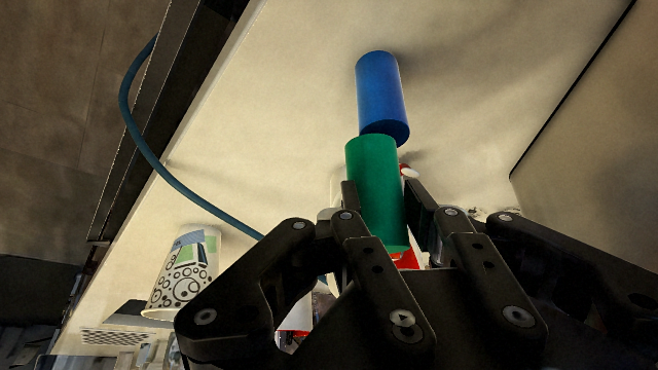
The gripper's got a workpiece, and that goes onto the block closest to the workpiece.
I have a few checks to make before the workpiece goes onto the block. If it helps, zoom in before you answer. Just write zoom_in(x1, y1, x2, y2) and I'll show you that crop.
zoom_in(240, 70, 440, 270)
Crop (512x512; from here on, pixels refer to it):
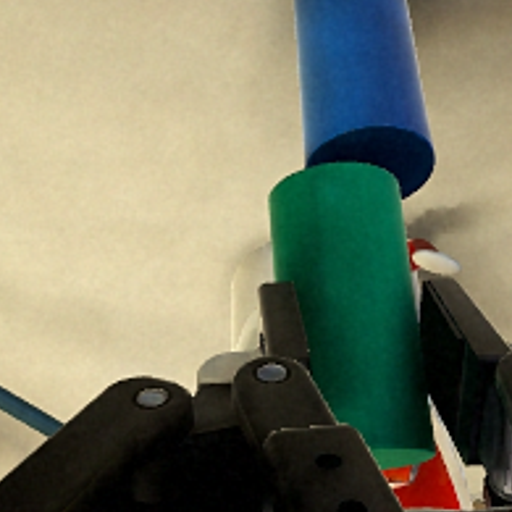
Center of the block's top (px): (369, 171)
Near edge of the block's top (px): (366, 126)
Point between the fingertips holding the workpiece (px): (349, 325)
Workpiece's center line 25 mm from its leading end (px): (343, 296)
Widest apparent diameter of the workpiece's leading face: 132 px
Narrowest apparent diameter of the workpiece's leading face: 60 px
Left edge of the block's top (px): (305, 179)
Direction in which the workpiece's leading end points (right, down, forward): [-0.05, -0.93, 0.35]
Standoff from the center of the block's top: 5.5 mm
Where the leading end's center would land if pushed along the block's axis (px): (331, 174)
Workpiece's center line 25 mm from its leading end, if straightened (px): (341, 286)
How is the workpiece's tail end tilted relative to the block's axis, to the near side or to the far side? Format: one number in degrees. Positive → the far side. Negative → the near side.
11
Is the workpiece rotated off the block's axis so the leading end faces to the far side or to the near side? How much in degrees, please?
11 deg to the near side
